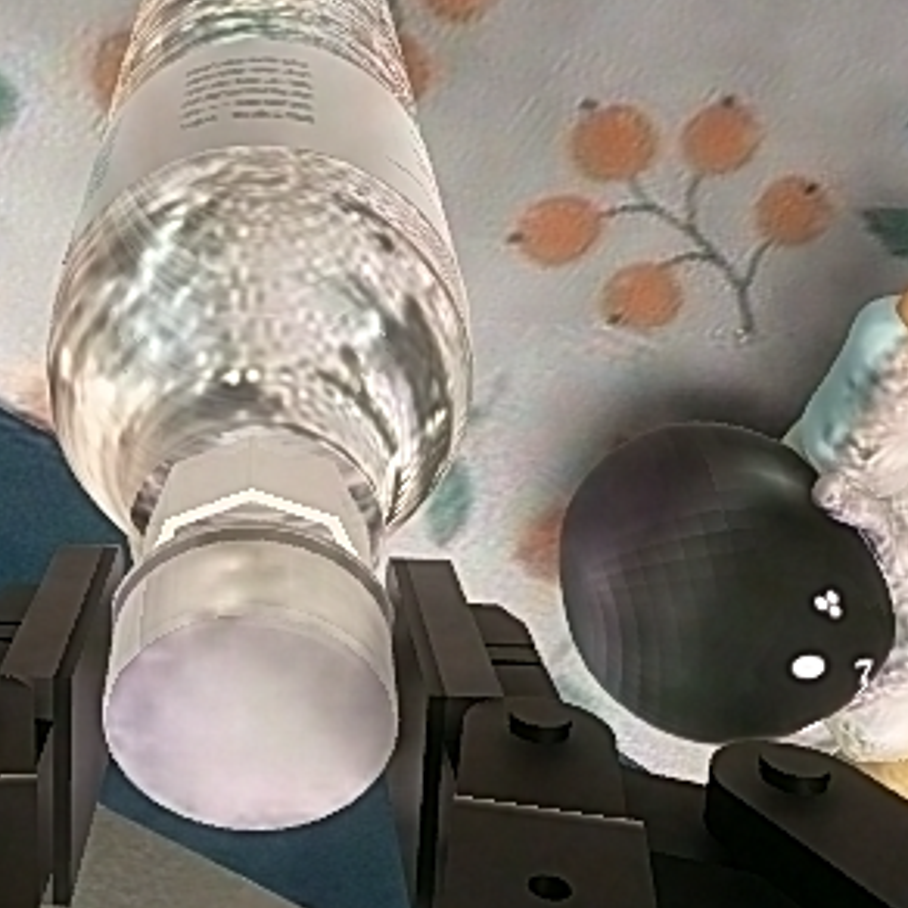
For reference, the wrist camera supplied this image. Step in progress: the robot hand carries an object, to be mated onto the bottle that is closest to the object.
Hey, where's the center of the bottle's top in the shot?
(254, 586)

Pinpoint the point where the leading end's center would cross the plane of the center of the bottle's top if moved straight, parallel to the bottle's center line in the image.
(252, 613)

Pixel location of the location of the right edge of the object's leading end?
(396, 640)

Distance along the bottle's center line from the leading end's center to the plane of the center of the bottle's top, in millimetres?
3.7 mm

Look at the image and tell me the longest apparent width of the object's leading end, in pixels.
289

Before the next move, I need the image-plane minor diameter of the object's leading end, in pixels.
223

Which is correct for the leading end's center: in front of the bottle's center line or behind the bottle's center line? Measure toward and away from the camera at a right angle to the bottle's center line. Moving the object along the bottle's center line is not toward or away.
Behind

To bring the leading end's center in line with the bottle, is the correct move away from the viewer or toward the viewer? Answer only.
Toward

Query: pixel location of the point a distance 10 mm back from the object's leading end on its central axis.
(249, 701)

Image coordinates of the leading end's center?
(252, 636)

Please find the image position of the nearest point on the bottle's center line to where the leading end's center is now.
(254, 608)
